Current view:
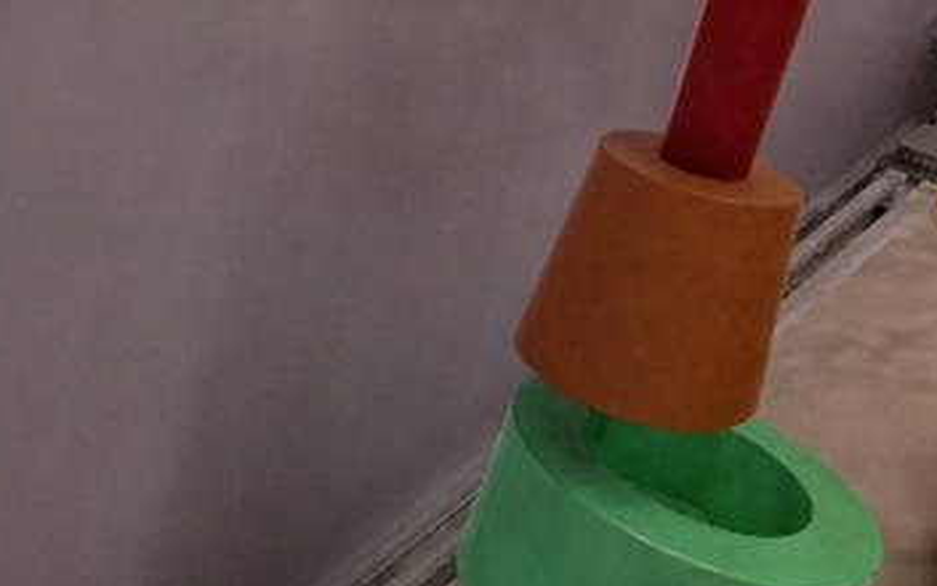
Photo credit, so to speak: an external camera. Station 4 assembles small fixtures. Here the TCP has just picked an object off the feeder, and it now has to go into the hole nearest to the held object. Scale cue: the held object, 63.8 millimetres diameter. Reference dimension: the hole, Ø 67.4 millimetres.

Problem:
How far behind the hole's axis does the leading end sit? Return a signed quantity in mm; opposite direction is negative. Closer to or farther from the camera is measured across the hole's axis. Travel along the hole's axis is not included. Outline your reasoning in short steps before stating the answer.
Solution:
Leading end at (635, 363), hole at (696, 461)
Gap along the axis ≈ 24.9 mm
Pushed straight in, it lands at (600, 444)
Its miss has a component of 23.9 px toward the viewer
Scale that way ≈ 1.51 px/mm
Offset = 23.9 / 1.51 = 15.8 mm
Final answer: -15.8
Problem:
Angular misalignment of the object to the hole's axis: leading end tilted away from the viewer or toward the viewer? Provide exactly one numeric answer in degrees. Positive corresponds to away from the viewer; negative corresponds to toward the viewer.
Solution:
5
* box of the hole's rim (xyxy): [581, 398, 812, 537]
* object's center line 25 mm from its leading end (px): (665, 273)
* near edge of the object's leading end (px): (606, 415)
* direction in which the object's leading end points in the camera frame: [-0.21, 0.84, 0.51]
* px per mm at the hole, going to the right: 3.7
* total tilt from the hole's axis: 7 deg
